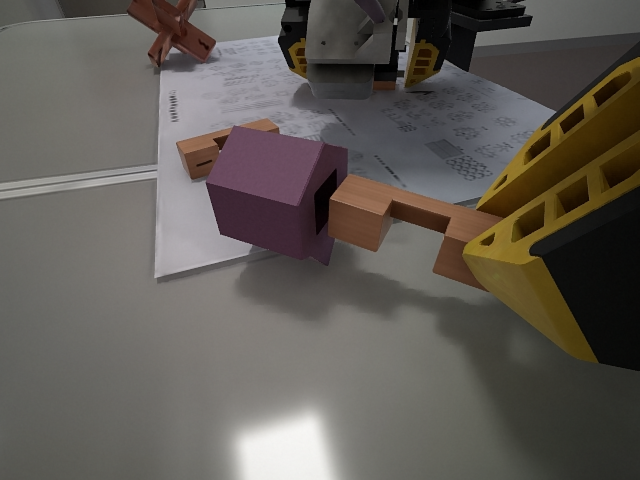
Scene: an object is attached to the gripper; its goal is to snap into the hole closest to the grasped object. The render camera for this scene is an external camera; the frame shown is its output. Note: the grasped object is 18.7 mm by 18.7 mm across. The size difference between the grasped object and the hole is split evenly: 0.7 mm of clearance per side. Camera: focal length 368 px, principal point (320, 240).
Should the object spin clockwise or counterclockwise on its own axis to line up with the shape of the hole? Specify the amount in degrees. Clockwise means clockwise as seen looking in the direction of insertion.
1 degree clockwise

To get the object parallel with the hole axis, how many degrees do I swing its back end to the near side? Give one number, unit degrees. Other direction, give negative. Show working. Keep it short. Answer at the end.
If it were straight, the object would be seen about 71° from end-on
It's seen about 73° from end-on
Its back end leans 73 - 71 = 2° to the far side, so its leading end points to the near side
Final answer: 2

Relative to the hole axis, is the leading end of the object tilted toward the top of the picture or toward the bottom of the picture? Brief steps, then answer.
Leading end at (337, 204)
30 mm back along its center line: (412, 228)
If it were straight, that would be at (413, 223)
The difference has a component of 5.1 px toward the bottom of the picture
At about 2.76 px/mm, that's 5.1 / 2.76 = 1.8 mm
Its back end leans asin(1.8 / 30) = 3° that way, so its leading end points toward the top of the picture
Final answer: up

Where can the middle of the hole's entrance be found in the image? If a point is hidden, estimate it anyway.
(326, 201)

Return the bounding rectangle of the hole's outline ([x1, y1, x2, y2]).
[314, 167, 336, 236]

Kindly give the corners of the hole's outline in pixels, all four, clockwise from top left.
(336, 167), (336, 208), (316, 236), (314, 194)

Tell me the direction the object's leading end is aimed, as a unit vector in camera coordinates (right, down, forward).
[-0.90, -0.32, 0.31]

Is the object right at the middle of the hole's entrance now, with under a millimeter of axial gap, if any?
no

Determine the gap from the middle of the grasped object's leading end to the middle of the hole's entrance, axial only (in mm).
4.7

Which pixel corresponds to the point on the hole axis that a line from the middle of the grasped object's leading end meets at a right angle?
(337, 204)

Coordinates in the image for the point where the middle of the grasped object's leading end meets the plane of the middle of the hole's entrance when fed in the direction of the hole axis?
(326, 201)
